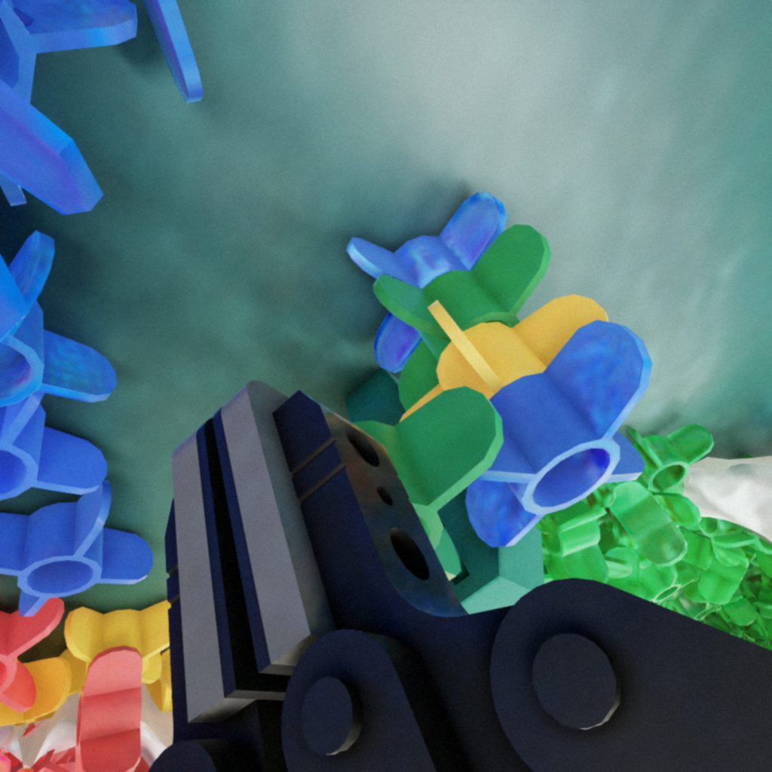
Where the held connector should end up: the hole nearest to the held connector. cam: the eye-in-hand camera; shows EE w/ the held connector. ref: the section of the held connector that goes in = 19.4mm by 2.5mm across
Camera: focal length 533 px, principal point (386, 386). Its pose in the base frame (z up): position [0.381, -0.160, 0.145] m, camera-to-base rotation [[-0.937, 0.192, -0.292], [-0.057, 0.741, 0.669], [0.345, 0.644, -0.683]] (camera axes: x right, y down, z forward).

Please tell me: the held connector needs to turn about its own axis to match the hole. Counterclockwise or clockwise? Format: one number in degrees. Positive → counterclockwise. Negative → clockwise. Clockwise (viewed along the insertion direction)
+1

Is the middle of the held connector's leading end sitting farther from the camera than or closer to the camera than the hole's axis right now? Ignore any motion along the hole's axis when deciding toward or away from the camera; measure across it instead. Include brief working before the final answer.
Leading end at (449, 550), hole at (443, 542)
Gap along the axis ≈ 17.8 mm
Pushed straight in, it lands at (485, 567)
Its miss has a component of 48.7 px closer to the camera
Scale that way ≈ 3.66 px/mm
Offset = 48.7 / 3.66 = 13.3 mm
So: Closer

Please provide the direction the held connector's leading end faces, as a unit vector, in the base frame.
[-0.65, 0.76, 0.11]

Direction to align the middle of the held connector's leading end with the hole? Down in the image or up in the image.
Up

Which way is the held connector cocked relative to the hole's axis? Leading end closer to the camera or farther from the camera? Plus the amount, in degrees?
5° closer

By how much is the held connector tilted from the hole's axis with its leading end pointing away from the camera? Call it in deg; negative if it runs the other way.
-5

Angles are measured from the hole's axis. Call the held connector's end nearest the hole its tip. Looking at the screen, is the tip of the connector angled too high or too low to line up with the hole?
Too low

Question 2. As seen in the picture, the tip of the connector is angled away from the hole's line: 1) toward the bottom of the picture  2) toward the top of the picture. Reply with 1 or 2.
1

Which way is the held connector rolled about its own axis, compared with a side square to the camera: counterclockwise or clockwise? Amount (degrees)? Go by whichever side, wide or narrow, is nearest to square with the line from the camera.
31° clockwise

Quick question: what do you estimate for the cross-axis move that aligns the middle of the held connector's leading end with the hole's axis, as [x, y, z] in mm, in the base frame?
[5.2, 4.4, -11.5]
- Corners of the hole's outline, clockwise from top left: (419, 513), (433, 503), (469, 575), (454, 585)
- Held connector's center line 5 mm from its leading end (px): (437, 542)
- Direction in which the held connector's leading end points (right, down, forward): [0.60, 0.51, 0.62]
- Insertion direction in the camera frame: [0.56, 0.44, 0.70]
